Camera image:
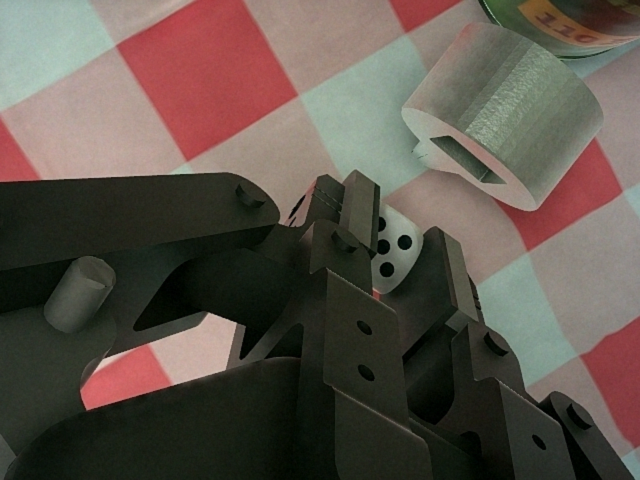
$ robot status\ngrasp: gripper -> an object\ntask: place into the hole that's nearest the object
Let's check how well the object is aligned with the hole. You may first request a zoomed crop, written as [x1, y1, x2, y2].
[300, 40, 580, 320]
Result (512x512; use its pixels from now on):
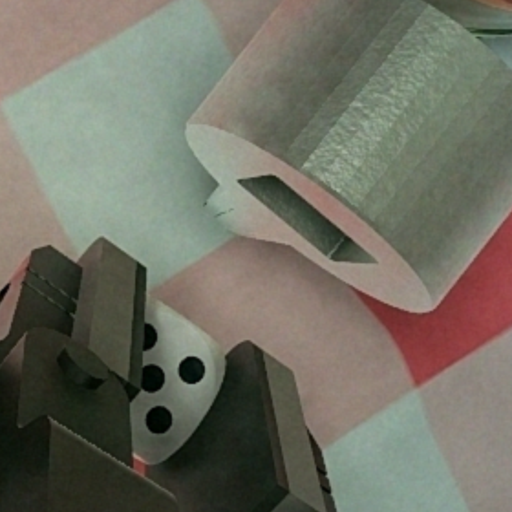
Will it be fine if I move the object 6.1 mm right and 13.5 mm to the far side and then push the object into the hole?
No. Swing the object's rear end 5° left and 3° to the far side, pivoting on its leading end. Then make that move, and guide it straight in.
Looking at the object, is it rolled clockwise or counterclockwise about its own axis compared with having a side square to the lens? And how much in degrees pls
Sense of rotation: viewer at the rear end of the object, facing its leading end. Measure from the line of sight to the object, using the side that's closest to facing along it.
clockwise, 14°
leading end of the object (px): [170, 318]
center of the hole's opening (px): [304, 220]
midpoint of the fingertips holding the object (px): [145, 380]
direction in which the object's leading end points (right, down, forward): [0.55, -0.83, 0.06]
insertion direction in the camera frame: [0.62, -0.79, -0.01]
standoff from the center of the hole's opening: 23.6 mm
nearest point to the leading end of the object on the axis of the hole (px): [201, 352]
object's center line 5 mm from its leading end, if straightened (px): [146, 348]
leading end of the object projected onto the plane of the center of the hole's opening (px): [281, 175]
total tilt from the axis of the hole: 6°
